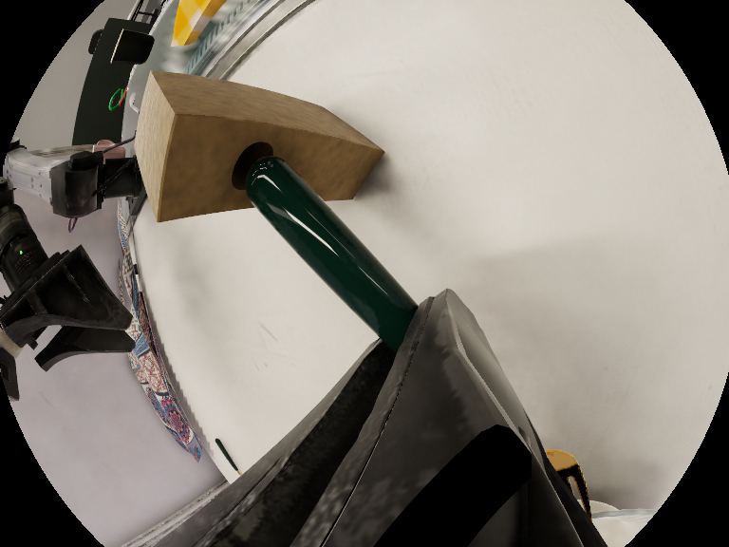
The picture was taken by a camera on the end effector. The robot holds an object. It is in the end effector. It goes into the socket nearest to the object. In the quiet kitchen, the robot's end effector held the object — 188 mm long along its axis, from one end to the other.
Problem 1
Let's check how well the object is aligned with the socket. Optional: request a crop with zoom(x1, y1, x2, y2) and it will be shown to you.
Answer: zoom(180, 100, 400, 320)
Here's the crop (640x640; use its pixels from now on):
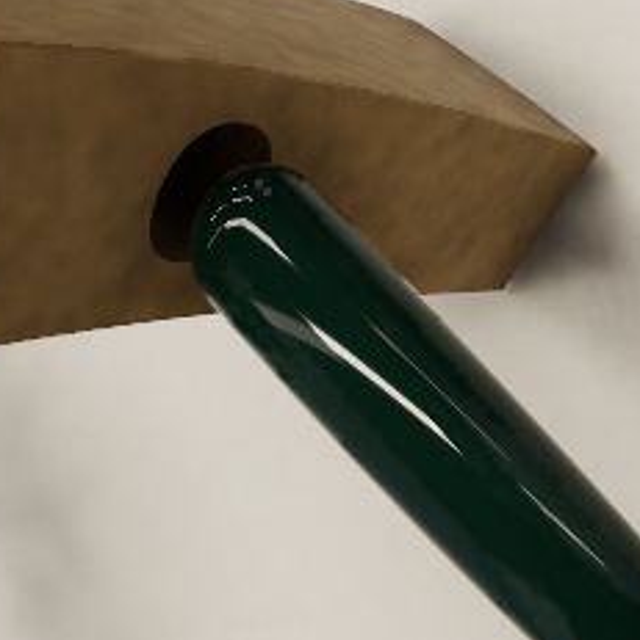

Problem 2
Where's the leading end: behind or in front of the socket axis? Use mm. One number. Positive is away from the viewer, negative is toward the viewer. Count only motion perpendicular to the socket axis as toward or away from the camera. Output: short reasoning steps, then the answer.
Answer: Leading end at (219, 198), socket at (210, 195)
Gap along the axis ≈ 1.7 mm
Pushed straight in, it lands at (210, 189)
Its miss has a component of 4.1 px toward the viewer
Scale that way ≈ 7.29 px/mm
Offset = 4.1 / 7.29 = 0.6 mm
=> -0.6

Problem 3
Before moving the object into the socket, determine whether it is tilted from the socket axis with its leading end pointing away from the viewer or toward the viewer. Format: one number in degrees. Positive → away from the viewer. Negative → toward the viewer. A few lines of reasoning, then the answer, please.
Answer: Leading end at (219, 198)
30 mm back along its center line: (433, 430)
If it were straight, that would be at (416, 417)
The difference has a component of 27.4 px away from the viewer
At about 4.8 px/mm, that's 27.4 / 4.8 = 5.7 mm
Its back end leans asin(5.7 / 30) = 11° that way, so its leading end points toward the viewer
=> -11

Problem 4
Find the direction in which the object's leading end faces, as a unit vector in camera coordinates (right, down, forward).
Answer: [-0.68, -0.73, 0.01]

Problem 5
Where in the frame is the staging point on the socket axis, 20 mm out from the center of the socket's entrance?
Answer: (325, 324)

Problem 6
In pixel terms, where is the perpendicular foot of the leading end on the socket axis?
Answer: (218, 204)
